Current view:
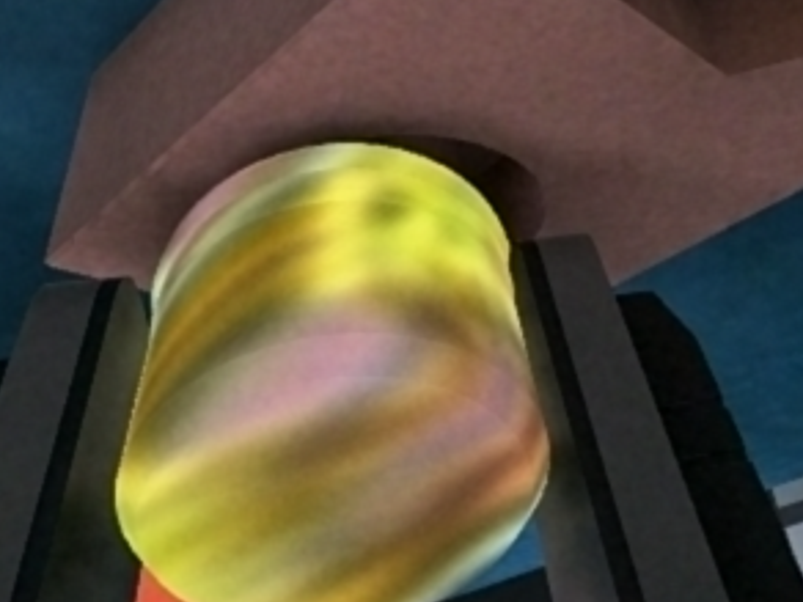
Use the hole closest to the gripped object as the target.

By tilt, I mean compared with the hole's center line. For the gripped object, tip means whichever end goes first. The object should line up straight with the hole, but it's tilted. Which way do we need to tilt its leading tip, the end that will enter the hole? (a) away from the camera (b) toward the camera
b

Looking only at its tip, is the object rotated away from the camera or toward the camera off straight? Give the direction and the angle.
Away from the camera, 20°

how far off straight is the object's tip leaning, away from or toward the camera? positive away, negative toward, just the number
+20°

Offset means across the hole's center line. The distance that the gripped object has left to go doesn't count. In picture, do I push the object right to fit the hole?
Yes

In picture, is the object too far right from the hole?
No

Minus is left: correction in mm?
5.4 mm

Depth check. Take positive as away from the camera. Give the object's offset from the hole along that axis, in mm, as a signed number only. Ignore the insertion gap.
-5.9
